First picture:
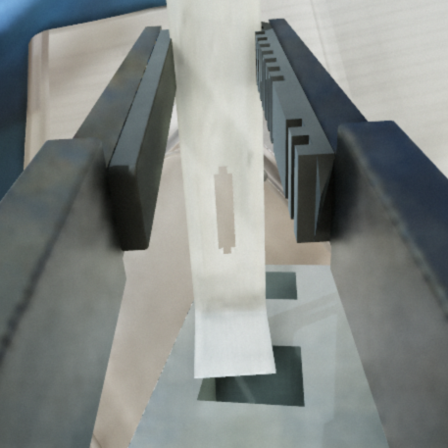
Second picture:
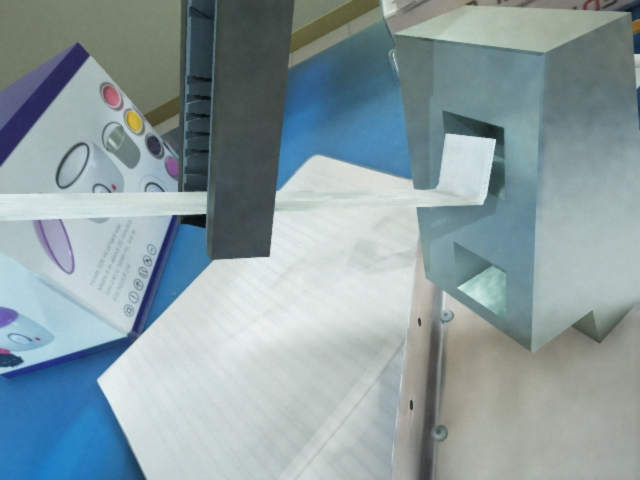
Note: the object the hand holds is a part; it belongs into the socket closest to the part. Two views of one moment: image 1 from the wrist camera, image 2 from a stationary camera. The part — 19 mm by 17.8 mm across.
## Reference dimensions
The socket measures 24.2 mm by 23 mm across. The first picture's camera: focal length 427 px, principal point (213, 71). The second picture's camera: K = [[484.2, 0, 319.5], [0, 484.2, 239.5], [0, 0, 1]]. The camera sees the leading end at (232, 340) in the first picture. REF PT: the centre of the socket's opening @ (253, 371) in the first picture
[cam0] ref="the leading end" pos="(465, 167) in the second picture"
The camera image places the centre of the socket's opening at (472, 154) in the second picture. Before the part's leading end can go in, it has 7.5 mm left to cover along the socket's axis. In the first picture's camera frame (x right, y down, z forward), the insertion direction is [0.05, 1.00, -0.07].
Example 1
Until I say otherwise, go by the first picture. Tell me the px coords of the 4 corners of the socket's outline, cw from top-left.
(213, 343), (300, 346), (304, 406), (196, 400)
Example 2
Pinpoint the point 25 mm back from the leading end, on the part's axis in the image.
(228, 262)
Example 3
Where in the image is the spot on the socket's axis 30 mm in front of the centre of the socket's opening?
(246, 248)
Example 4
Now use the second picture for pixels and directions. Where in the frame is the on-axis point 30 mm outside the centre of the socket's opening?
(393, 196)
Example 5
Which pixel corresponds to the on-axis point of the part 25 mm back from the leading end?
(394, 166)
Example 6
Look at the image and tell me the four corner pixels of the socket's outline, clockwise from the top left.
(442, 110), (504, 127), (504, 200), (447, 175)
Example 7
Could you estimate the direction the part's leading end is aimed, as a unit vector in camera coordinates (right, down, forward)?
[0.89, -0.06, 0.46]
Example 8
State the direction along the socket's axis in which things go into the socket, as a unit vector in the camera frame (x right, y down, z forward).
[0.84, -0.45, 0.30]
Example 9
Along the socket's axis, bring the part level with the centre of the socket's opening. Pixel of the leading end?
(484, 157)
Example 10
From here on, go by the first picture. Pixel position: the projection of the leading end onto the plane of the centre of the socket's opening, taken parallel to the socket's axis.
(234, 371)
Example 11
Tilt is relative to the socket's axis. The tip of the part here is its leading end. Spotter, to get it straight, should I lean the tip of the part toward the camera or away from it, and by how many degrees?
Toward the camera, 24°
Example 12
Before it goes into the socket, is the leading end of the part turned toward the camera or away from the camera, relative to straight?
away
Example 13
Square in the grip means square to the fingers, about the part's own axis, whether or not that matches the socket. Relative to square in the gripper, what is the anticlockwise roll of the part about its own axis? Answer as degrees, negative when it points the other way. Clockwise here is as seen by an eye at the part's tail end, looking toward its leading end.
1
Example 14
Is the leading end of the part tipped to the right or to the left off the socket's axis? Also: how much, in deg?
0°
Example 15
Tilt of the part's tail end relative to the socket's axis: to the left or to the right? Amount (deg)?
0°
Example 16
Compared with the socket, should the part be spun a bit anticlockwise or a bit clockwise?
clockwise
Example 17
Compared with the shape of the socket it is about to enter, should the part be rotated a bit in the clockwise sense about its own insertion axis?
Yes
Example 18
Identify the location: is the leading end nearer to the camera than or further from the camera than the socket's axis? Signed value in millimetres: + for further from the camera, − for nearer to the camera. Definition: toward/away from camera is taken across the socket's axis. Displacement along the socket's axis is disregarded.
0.2
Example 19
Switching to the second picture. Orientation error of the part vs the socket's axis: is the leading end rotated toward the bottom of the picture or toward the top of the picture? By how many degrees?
21° down
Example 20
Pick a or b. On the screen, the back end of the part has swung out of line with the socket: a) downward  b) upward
b
